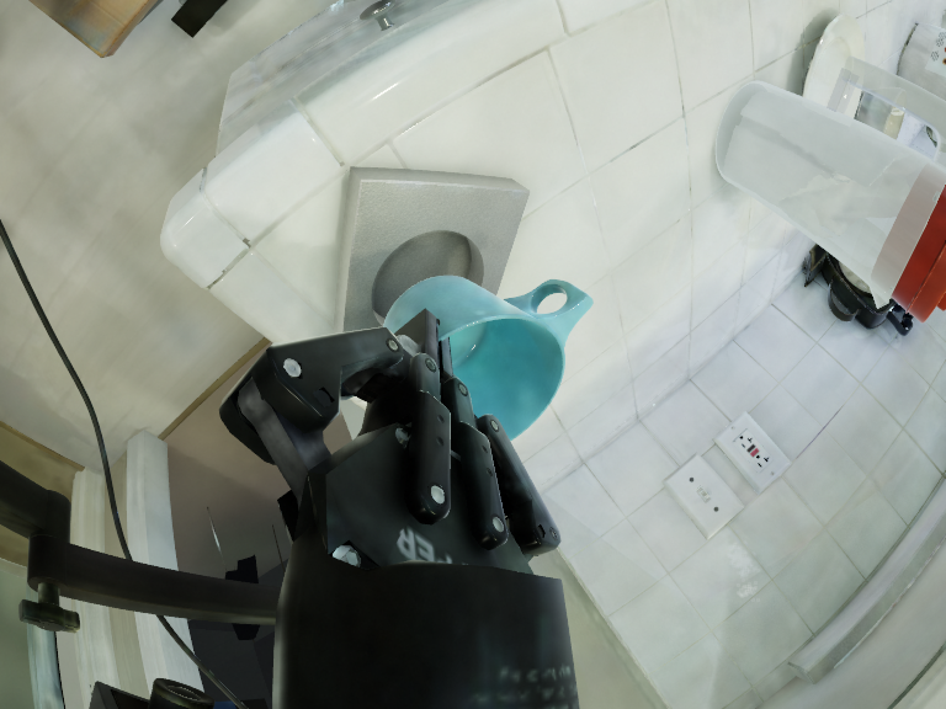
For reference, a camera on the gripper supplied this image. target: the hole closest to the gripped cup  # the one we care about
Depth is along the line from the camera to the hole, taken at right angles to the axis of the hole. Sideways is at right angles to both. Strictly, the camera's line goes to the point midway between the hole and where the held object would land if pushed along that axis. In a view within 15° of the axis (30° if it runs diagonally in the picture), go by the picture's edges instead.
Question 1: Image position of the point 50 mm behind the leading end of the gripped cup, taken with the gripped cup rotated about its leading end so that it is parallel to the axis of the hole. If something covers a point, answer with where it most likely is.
[474, 382]
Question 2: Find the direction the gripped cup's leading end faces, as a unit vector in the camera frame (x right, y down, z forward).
[-0.43, -0.59, 0.69]
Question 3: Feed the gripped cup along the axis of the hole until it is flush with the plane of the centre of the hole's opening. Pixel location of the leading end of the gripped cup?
[420, 303]
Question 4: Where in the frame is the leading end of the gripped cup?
[435, 325]
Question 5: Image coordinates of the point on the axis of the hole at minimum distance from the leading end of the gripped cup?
[446, 309]
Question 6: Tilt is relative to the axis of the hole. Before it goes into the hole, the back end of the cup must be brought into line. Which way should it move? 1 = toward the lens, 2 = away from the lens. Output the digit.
2
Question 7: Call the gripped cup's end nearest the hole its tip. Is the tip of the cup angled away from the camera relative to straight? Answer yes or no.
yes
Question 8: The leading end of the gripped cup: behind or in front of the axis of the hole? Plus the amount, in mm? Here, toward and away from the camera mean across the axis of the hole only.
Behind, 5.5 mm
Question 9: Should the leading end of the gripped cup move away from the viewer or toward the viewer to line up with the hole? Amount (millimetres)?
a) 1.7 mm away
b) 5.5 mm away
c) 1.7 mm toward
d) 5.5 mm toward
d
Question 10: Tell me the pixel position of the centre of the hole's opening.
[430, 287]
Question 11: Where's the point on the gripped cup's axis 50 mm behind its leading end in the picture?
[471, 378]
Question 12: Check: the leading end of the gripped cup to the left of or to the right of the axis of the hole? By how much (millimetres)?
Left, 10.6 mm
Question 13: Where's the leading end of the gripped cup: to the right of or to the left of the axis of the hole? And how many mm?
Left, 10.6 mm
